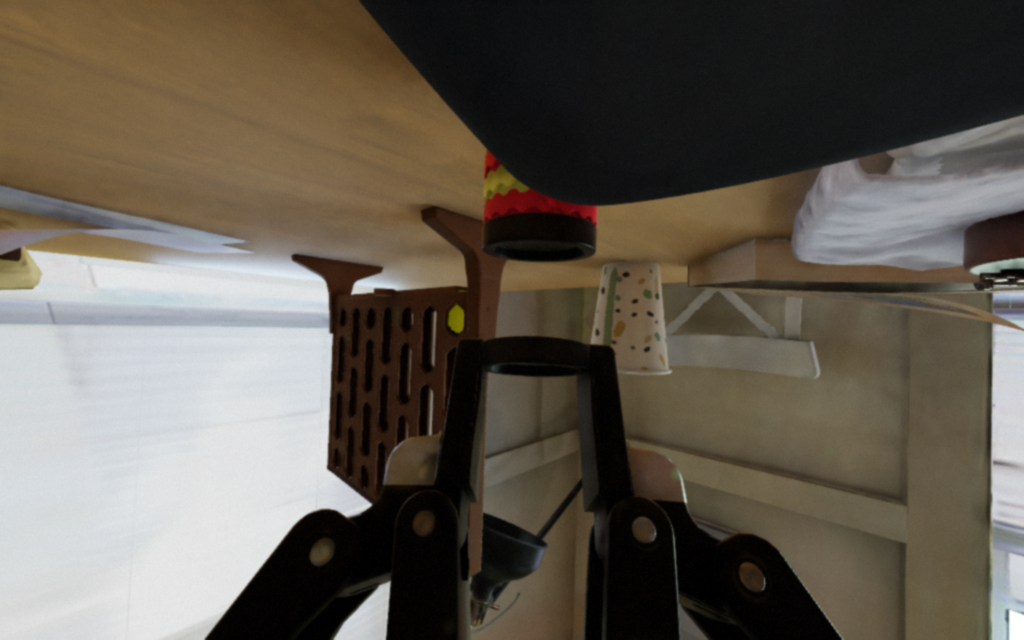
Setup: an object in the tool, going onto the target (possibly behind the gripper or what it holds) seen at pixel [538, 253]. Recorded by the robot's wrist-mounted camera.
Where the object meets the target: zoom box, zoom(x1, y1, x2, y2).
zoom(430, 210, 630, 410)
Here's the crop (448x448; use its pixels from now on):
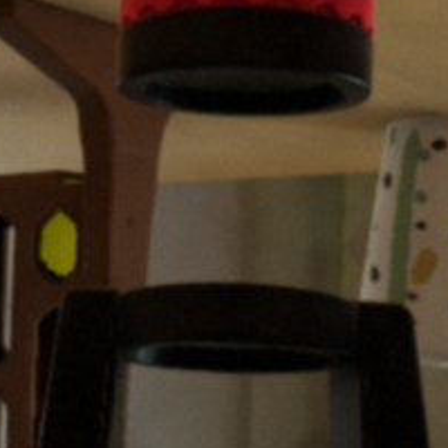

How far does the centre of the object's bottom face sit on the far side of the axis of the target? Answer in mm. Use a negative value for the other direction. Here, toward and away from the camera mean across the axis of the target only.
-1.5

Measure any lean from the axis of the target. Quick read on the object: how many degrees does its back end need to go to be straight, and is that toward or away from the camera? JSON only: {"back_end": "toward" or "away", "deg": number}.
{"back_end": "away", "deg": 14}
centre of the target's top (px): (242, 96)
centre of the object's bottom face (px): (233, 308)
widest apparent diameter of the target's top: 254 px
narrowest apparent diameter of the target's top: 52 px
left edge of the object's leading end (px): (110, 304)
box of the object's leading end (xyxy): [108, 281, 360, 328]
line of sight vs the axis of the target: 79 degrees
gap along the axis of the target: 26.8 mm
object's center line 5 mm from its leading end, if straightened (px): (231, 348)
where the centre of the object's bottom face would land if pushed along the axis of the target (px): (240, 93)
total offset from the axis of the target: 1.5 mm
